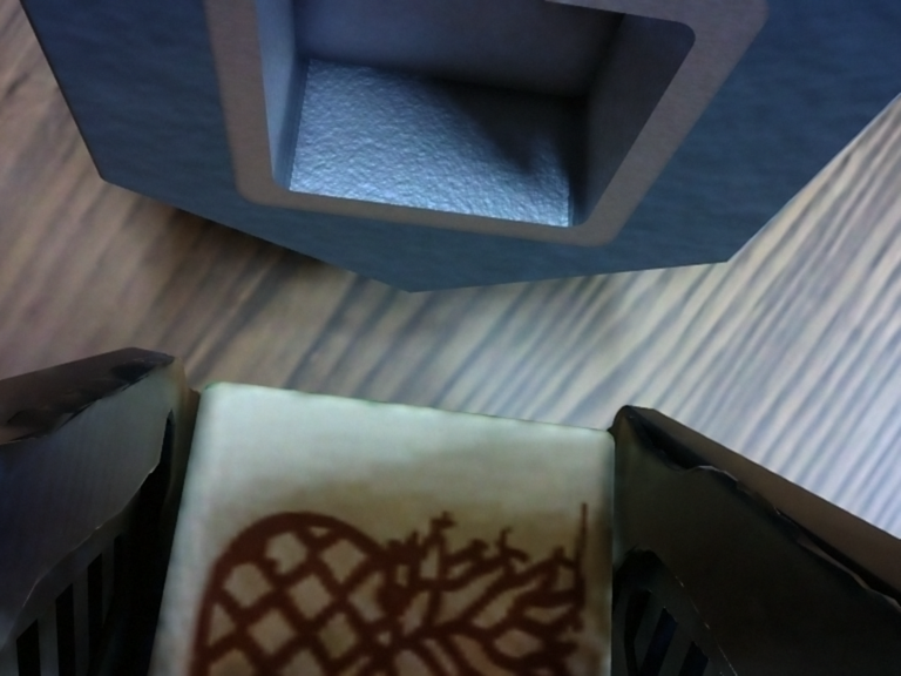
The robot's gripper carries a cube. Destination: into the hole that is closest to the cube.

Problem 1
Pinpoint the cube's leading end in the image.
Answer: (395, 450)
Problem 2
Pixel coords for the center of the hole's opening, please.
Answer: (452, 121)
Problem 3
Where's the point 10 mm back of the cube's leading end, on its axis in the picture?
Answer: (382, 569)
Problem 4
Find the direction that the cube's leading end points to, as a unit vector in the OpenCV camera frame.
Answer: [0.08, -0.93, 0.35]
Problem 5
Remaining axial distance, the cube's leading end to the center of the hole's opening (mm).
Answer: 32 mm
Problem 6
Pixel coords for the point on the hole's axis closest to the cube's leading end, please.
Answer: (424, 448)
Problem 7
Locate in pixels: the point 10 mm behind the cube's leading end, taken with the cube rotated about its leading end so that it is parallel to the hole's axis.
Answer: (383, 570)
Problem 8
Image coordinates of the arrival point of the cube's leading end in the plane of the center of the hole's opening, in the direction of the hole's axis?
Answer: (426, 128)
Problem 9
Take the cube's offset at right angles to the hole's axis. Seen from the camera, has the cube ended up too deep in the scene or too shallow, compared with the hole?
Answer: Too deep
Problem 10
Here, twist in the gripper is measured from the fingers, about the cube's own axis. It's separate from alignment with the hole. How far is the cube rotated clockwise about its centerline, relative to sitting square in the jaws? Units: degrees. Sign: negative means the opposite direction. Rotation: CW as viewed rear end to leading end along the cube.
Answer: 1
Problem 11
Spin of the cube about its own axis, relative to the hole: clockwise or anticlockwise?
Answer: Clockwise
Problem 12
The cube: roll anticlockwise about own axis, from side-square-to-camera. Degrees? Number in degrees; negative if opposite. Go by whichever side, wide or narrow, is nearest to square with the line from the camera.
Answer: -5
